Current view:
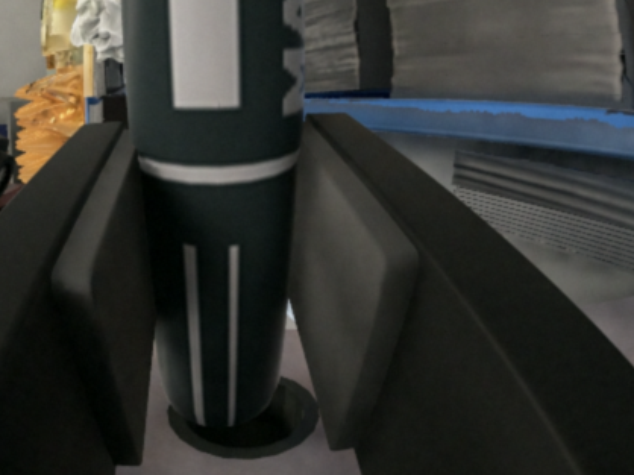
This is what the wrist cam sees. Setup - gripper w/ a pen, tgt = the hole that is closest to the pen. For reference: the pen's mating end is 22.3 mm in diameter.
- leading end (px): [219, 384]
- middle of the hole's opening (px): [243, 408]
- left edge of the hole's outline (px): [182, 408]
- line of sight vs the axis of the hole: 53°
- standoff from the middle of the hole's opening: 4.7 mm
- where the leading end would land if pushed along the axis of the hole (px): [219, 403]
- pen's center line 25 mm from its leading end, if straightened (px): [218, 263]
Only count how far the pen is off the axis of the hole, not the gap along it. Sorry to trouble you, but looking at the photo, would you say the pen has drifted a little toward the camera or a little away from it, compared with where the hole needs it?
away
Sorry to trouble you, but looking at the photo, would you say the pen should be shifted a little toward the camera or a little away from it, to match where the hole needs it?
toward
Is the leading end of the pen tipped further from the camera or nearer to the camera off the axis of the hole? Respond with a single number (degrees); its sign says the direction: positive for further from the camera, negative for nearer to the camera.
15
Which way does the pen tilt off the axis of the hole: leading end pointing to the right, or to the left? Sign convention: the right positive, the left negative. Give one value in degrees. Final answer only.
0
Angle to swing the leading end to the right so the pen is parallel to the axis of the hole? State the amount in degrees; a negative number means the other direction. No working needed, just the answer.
0
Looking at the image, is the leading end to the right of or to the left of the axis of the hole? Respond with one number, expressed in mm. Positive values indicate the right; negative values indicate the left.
-4.6
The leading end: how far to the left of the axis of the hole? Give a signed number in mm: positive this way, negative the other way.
4.6
